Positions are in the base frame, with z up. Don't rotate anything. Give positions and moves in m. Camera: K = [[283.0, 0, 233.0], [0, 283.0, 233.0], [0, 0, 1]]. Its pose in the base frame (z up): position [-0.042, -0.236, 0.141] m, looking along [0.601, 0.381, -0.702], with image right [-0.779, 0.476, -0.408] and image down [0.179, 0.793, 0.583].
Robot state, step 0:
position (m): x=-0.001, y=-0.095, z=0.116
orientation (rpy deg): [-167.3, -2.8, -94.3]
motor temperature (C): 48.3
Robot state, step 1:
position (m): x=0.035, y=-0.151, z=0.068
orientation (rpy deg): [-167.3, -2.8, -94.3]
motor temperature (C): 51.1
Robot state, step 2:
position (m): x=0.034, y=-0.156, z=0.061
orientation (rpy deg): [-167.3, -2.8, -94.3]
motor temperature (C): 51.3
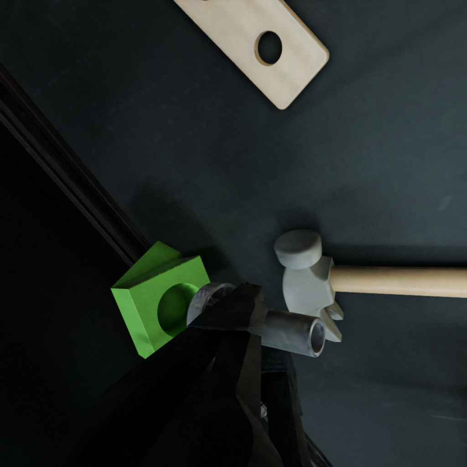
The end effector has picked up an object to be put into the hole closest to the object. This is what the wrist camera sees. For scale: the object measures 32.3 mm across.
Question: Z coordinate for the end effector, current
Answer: 0.061 m

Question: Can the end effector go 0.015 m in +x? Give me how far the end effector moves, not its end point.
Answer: x=0.015, y=0.000, z=0.000

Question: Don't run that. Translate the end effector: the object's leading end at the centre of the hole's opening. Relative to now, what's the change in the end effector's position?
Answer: x=0.044, y=0.014, z=-0.017

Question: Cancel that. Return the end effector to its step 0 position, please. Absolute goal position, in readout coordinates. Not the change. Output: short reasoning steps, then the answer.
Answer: Now at x=0.034, y=-0.156, z=0.061
Move by x=-0.035, y=0.061, z=0.055
x: 0.034 - 0.035 = -0.001
y: -0.156 + 0.061 = -0.095
z: 0.061 + 0.055 = 0.116
Answer: x=-0.001, y=-0.095, z=0.116
